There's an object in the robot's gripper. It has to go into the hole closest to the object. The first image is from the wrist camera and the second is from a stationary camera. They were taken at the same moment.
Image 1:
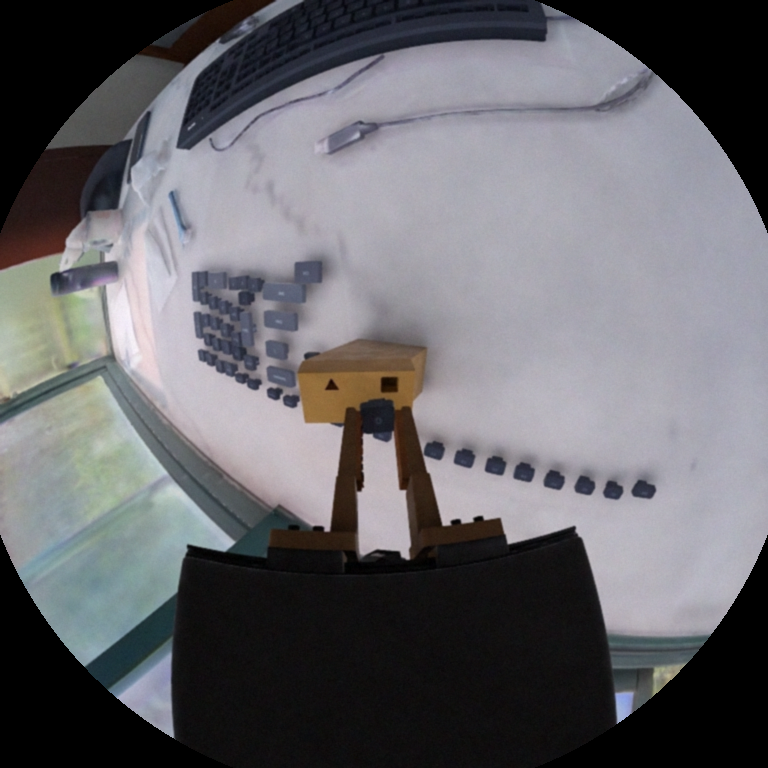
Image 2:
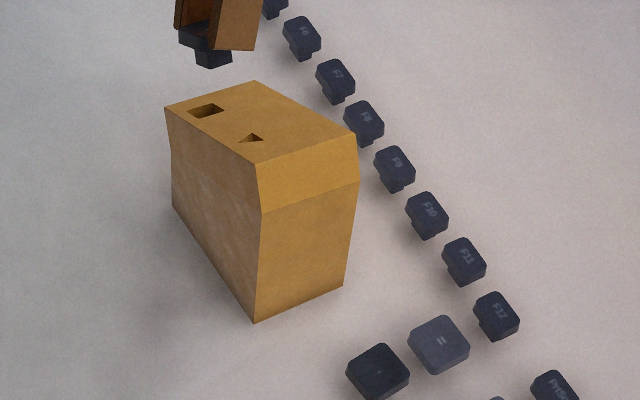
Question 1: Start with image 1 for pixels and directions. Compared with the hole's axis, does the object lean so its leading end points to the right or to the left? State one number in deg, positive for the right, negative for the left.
0
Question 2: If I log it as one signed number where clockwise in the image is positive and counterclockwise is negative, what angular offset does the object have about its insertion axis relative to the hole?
-6°
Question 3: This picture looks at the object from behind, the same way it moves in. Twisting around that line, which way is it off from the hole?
Counterclockwise.
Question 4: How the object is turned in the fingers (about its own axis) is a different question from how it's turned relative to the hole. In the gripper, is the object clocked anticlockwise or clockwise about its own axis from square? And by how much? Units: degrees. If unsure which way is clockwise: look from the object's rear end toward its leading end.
Anticlockwise, 7°
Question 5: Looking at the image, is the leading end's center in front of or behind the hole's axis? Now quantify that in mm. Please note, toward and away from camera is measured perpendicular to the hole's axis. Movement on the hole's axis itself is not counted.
Behind, 1.2 mm
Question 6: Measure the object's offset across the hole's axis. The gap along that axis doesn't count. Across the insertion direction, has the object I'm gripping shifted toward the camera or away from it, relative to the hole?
It has shifted away from the camera.
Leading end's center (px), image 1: (377, 406)
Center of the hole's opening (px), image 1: (389, 384)
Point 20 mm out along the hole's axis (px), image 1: (393, 405)
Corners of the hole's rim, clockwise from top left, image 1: (380, 377), (398, 376), (398, 392), (380, 392)
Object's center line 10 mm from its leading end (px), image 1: (378, 418)
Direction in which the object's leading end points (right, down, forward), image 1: [-0.07, -0.49, 0.87]
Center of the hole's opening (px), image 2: (205, 110)
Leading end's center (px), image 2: (214, 62)
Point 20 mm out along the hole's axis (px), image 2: (196, 50)
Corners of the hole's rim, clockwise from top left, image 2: (185, 110), (212, 102), (225, 110), (198, 119)
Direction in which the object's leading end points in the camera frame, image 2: [0.10, 0.90, 0.42]
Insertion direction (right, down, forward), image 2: [0.11, 0.90, 0.42]
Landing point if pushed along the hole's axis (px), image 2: (222, 115)
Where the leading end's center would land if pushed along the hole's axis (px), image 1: (375, 388)
